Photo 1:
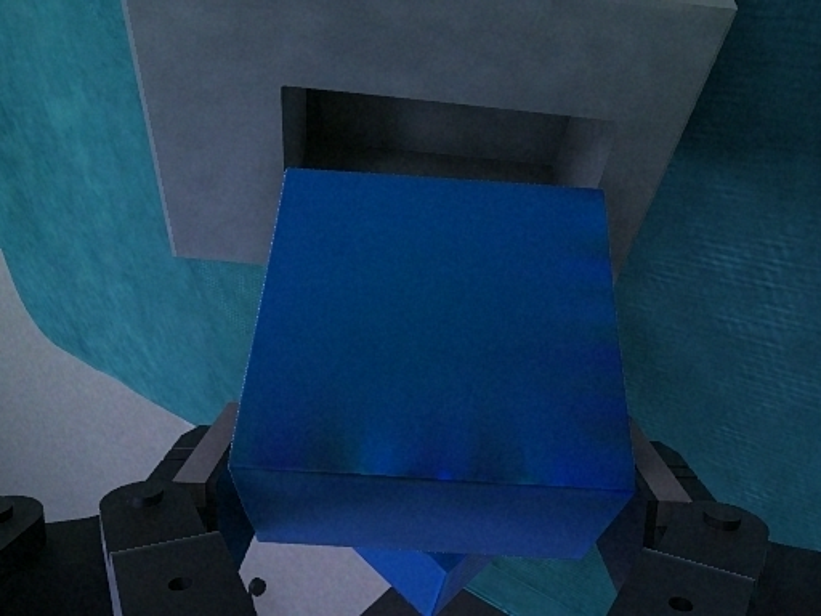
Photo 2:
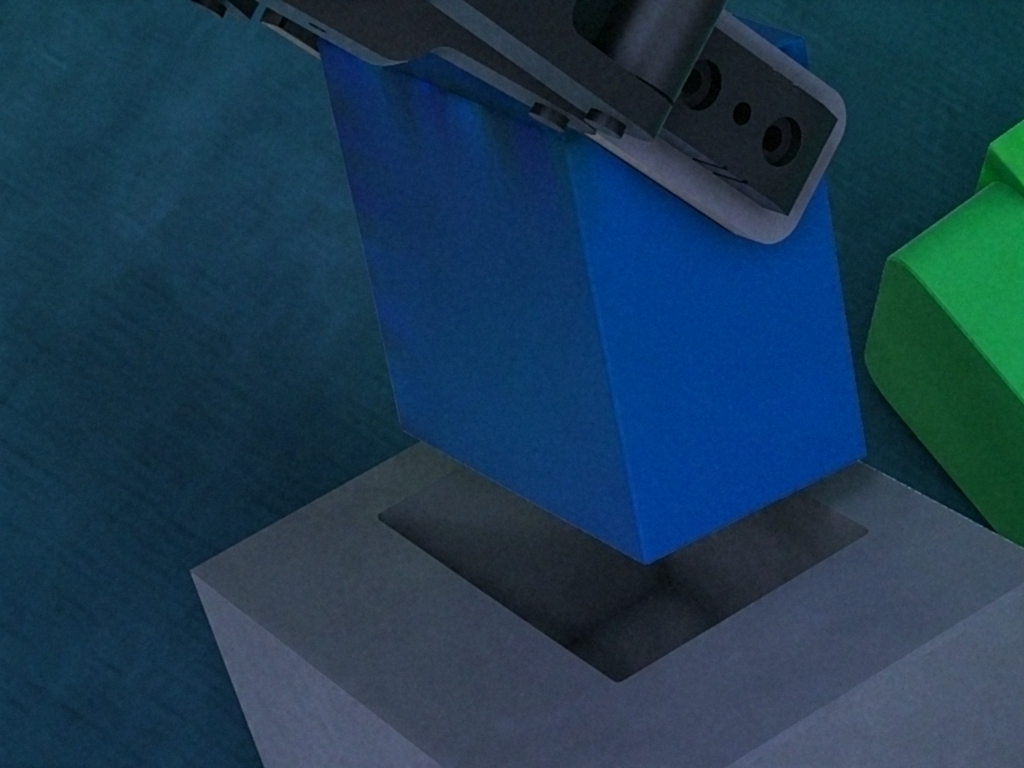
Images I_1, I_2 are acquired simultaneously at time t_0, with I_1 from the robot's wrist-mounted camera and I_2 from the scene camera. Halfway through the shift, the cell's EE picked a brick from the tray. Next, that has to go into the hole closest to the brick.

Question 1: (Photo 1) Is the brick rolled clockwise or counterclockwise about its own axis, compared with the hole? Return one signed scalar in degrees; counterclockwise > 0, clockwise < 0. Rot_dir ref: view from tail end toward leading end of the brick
2
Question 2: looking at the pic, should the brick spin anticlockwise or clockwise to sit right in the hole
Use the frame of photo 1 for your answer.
clockwise
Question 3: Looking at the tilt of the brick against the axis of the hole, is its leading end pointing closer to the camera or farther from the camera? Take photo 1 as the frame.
Closer
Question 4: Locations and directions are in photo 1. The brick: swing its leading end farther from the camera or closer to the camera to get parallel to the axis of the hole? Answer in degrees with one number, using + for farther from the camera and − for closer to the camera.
6
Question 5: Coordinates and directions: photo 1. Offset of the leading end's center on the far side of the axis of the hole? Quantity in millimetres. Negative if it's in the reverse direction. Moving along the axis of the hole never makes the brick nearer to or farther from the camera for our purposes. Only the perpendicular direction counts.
6.1
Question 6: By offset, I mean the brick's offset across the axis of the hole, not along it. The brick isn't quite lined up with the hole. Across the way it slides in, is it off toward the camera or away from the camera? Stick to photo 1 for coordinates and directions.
away
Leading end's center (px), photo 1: [438, 237]
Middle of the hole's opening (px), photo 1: [439, 185]
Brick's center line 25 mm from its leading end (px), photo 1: [435, 335]
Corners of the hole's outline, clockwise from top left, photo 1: [280, 85], [622, 120], [568, 266], [286, 239]
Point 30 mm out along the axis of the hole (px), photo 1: [437, 287]
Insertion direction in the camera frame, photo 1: [0.04, -0.77, 0.64]
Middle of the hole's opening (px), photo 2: [612, 523]
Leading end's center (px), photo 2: [626, 444]
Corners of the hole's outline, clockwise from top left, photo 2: [372, 516], [607, 383], [872, 531], [617, 684]
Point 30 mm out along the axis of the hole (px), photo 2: [557, 346]
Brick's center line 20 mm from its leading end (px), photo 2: [602, 318]
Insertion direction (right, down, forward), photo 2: [0.27, 0.84, 0.47]
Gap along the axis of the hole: 10.0 mm
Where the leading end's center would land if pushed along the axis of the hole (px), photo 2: [643, 502]
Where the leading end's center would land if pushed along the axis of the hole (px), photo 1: [439, 205]
